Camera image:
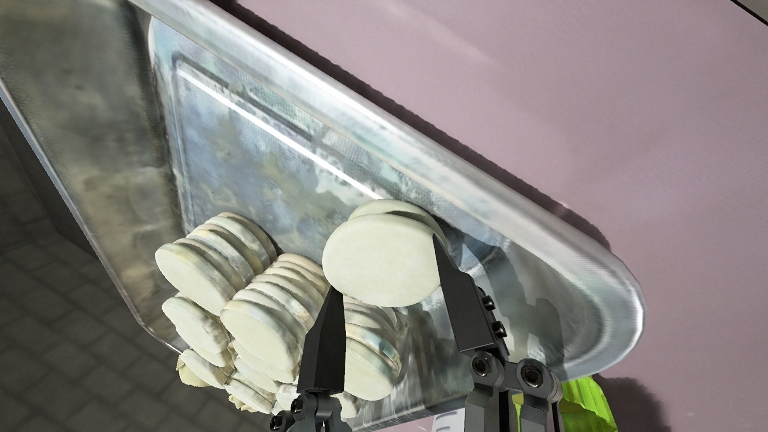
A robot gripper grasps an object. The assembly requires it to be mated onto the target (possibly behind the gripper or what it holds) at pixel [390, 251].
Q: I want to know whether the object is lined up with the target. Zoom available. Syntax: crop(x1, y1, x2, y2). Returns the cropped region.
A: crop(280, 160, 480, 360)
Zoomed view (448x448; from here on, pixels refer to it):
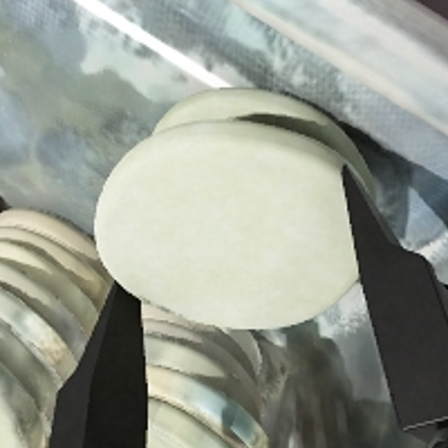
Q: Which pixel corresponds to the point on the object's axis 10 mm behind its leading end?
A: x=231, y=252
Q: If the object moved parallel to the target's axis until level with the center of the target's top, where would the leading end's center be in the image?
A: x=250, y=193
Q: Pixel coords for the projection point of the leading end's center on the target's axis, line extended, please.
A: x=231, y=238
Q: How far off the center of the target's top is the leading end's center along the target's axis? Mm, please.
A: 14.8 mm
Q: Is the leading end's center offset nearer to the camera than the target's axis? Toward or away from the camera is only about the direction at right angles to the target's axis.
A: yes
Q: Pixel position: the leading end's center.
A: x=234, y=225
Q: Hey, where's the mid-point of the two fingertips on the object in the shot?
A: x=226, y=213
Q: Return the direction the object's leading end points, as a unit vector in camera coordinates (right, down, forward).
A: [0.06, -0.55, 0.83]
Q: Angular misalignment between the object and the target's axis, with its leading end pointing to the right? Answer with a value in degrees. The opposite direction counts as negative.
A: -15
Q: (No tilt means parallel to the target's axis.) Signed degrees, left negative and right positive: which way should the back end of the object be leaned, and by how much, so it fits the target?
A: -15°
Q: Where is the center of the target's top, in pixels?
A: x=247, y=206
